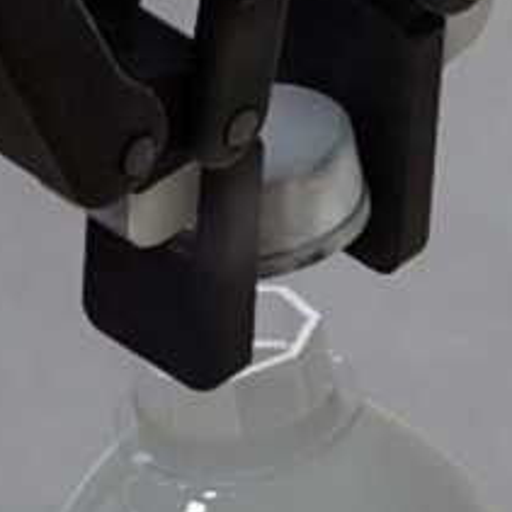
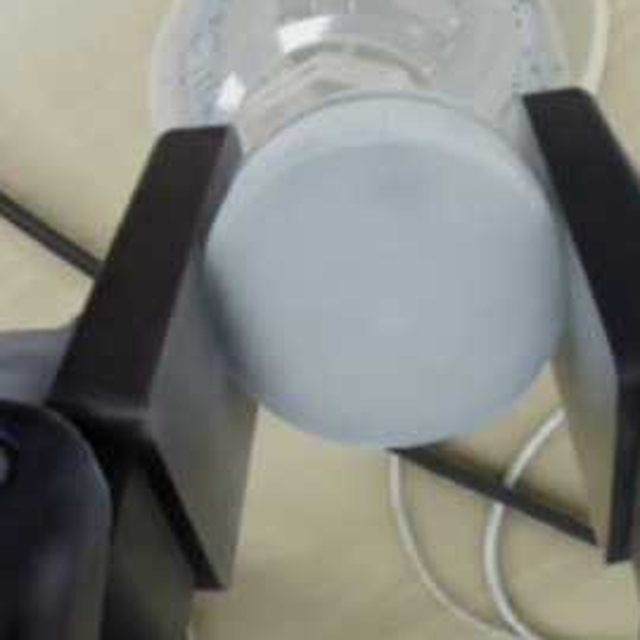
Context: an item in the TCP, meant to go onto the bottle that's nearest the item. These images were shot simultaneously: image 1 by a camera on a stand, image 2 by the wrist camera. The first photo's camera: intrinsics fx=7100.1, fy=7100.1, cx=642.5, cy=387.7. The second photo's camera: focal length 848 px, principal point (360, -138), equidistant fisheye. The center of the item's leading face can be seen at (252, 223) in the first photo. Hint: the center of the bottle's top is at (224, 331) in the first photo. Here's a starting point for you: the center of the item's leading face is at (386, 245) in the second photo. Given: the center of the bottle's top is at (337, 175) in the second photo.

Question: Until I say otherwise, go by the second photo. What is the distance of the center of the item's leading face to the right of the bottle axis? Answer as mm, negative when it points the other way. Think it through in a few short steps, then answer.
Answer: Leading end at (386, 245), bottle at (337, 175)
Gap along the axis ≈ 13.6 mm
Pushed straight on, it lands at (388, 197)
Its miss has a component of 54.0 px to the right
Scale that way ≈ 9.97 px/mm
Offset = 54.0 / 9.97 = 5.4 mm
Answer: +5.4

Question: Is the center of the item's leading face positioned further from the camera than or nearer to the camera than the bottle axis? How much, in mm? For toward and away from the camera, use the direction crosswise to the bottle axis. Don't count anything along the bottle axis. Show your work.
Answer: The second photo: leading end at (386, 245), bottle at (337, 175)
The first photo: leading end at (252, 223), bottle at (224, 331)
Let g be the gap along the axis, d the offset away from the second photo's camera, and s the offset to the right in the second photo
s ≈ 5.4 mm
In the second photo it looks 5.0 mm out along the axis: 0.3 g + 0.95 d - 0.1 s = 5.0
In the first photo it looks 12.2 mm out along the axis: 0.86 g - 0.45 d + 0.23 s = 12.2
Solving: g = 13.6 mm, d = 1.6 mm
Answer: 1.6 mm further

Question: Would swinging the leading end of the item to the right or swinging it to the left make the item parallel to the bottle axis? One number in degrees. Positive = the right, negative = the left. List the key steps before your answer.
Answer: Leading end at (386, 245)
10 mm back along its center line: (384, 293)
If it were straight, that would be at (383, 293)
The difference has a component of 0.9 px to the right
At about 13.5 px/mm, that's 0.9 / 13.5 = 0.1 mm
Its tail end leans asin(0.1 / 10) = 1° that way, so its leading end points to the left
Answer: +1

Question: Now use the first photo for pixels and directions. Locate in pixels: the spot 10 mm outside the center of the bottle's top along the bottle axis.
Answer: (211, 261)

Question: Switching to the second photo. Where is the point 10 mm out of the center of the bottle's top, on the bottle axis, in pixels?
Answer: (328, 207)

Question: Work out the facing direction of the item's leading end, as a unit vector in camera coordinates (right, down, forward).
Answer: [0.04, 0.08, 1.00]

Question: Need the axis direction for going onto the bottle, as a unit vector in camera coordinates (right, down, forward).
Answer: [0.05, 0.07, 1.00]

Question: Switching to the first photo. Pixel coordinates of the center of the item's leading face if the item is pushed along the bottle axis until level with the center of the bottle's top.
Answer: (268, 319)
